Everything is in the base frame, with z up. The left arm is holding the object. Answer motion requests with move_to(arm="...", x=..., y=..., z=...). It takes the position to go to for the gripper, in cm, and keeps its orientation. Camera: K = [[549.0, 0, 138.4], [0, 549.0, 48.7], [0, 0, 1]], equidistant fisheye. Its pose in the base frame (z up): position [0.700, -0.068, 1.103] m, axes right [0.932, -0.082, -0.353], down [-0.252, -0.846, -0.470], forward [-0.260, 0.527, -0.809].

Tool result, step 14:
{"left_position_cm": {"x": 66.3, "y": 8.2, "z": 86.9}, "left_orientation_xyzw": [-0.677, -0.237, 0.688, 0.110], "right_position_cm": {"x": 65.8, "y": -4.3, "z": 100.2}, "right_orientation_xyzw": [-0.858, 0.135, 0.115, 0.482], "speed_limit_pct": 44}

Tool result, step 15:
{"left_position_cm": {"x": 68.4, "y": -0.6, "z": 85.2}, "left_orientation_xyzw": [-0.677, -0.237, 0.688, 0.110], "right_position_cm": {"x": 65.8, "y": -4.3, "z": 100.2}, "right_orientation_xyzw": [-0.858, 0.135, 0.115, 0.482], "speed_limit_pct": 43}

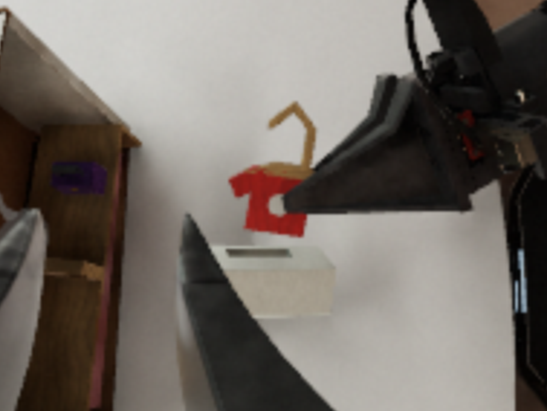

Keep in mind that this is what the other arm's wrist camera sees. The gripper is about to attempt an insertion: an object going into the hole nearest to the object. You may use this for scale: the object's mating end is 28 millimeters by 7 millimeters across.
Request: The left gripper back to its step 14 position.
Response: move_to(arm="left", x=66.3, y=8.2, z=86.9)

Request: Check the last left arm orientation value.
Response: [-0.677, -0.237, 0.688, 0.110]
